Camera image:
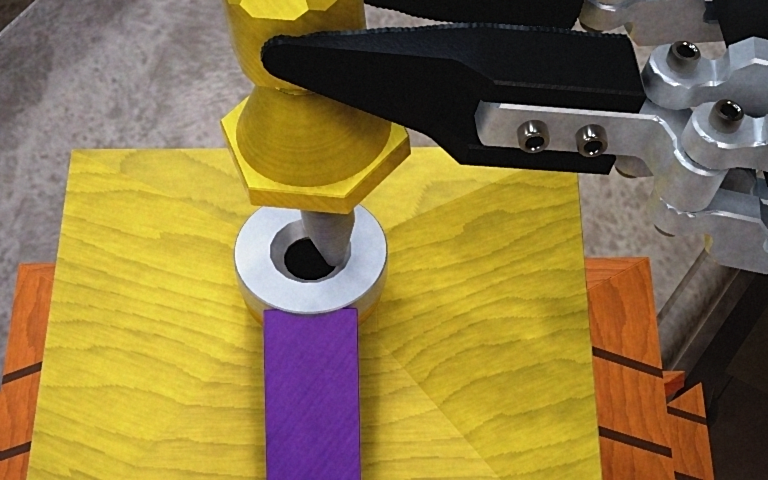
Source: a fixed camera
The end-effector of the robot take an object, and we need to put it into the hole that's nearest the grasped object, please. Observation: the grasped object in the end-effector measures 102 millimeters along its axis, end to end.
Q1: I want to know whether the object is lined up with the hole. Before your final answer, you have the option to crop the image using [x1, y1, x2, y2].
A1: [240, 130, 440, 330]
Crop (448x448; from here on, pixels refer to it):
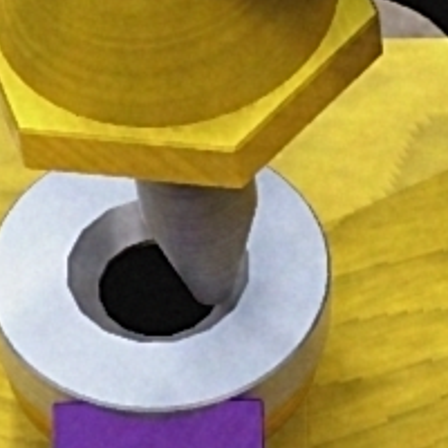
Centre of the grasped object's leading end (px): (213, 289)
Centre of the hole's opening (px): (158, 269)
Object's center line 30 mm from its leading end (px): (175, 61)
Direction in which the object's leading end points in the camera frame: [0.08, 0.62, 0.78]
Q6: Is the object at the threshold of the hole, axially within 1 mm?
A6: Yes
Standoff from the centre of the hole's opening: 0.7 mm
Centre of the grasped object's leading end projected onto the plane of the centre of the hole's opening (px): (213, 293)
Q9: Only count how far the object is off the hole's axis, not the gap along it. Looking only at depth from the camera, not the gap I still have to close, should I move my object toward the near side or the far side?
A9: Toward the far side.
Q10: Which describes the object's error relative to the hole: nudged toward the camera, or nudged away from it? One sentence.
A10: It's nudged toward the camera.
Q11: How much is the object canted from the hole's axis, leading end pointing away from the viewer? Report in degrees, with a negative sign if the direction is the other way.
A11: -1
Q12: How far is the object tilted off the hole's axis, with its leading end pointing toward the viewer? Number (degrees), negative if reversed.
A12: 1
